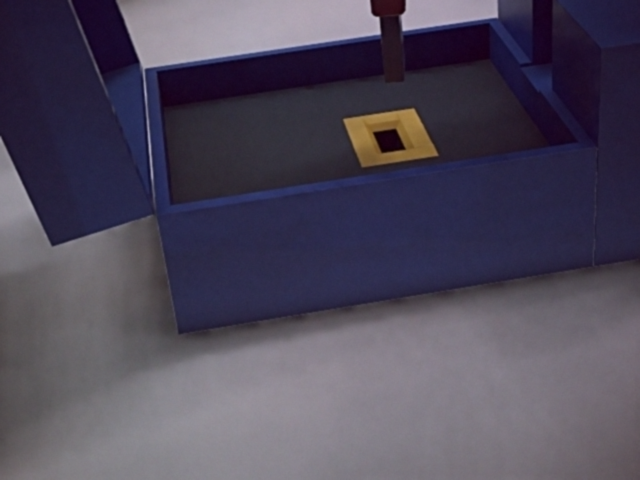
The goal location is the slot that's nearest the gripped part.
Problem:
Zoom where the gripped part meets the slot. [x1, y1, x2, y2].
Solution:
[280, 0, 540, 260]
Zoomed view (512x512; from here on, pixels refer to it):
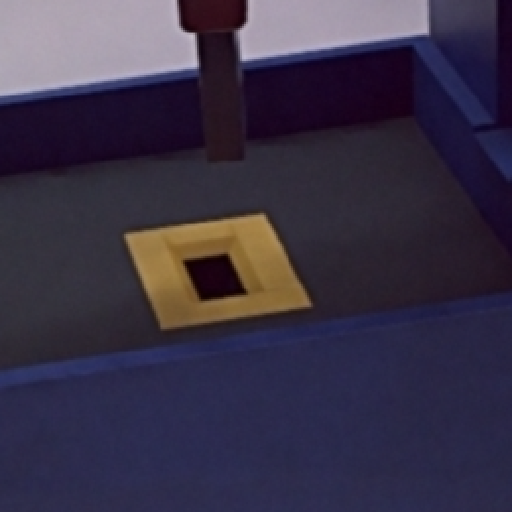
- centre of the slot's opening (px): (215,268)
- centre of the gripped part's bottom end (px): (226,143)
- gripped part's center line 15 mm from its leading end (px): (216,20)
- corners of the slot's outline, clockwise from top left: (172,247), (233,237), (259,291), (195,300)
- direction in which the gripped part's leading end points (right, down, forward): [0.11, 0.85, 0.51]
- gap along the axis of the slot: 15.8 mm
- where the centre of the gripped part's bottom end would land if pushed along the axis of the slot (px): (234,265)
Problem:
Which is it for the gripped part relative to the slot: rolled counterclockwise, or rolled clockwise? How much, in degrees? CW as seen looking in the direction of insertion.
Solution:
clockwise, 12.7 degrees
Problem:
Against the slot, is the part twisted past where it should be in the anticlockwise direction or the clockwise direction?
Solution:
clockwise
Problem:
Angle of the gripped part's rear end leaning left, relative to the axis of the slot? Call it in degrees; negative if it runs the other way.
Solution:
1.1
